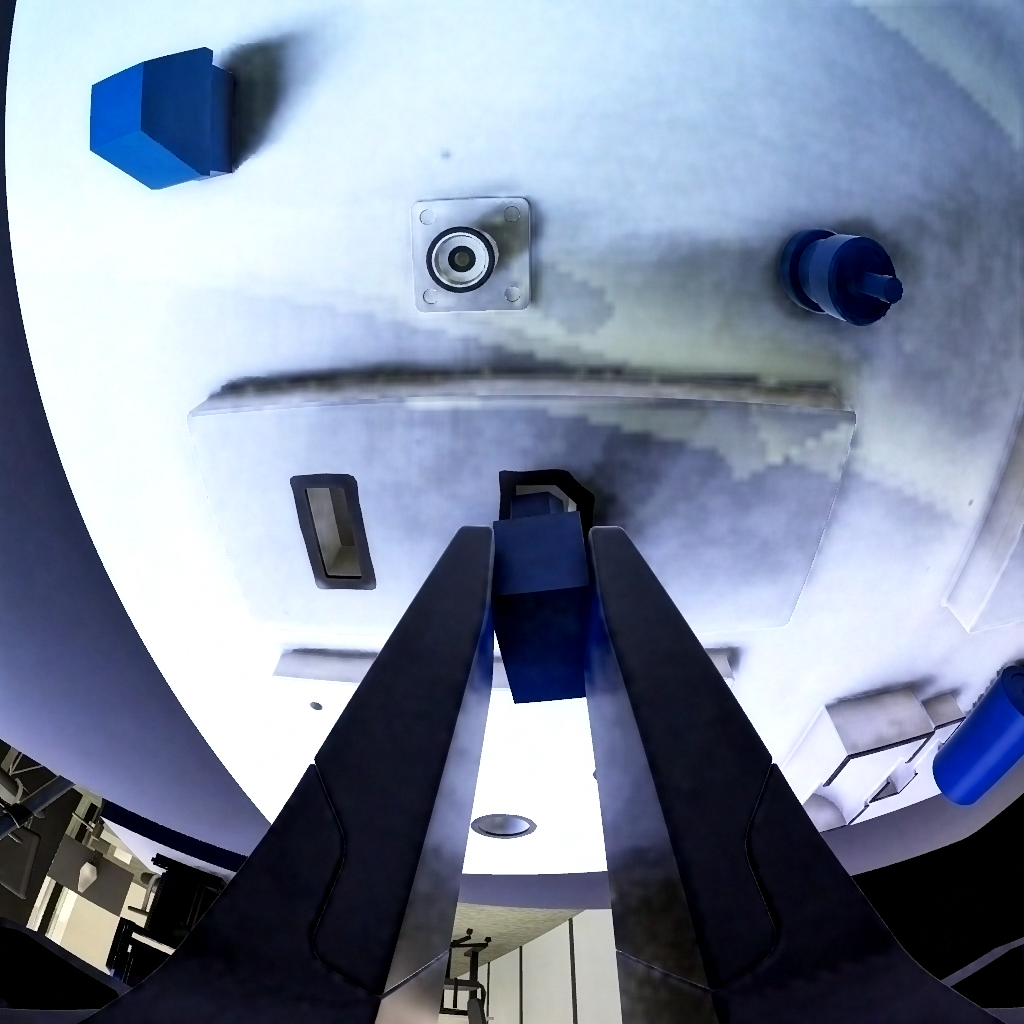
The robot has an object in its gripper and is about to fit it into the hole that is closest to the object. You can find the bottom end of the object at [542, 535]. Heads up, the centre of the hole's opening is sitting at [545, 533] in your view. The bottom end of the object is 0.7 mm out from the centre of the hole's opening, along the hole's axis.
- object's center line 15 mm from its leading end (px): [545, 595]
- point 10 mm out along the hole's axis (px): [548, 569]
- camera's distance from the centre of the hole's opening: 8.6 cm
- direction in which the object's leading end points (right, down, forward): [0.02, -0.54, 0.84]
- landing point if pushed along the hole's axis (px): [542, 532]

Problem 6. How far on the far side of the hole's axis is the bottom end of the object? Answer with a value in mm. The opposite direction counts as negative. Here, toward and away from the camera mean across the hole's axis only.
-0.2

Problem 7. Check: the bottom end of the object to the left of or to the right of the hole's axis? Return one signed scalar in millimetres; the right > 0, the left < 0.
-0.5

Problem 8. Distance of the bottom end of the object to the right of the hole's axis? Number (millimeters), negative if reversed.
-0.5

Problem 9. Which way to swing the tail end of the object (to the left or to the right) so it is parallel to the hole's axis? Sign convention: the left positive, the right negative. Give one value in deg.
-1

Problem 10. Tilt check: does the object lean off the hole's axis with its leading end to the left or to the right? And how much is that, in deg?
1 degree right

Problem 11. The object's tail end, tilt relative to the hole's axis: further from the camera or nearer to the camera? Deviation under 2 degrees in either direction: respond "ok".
ok
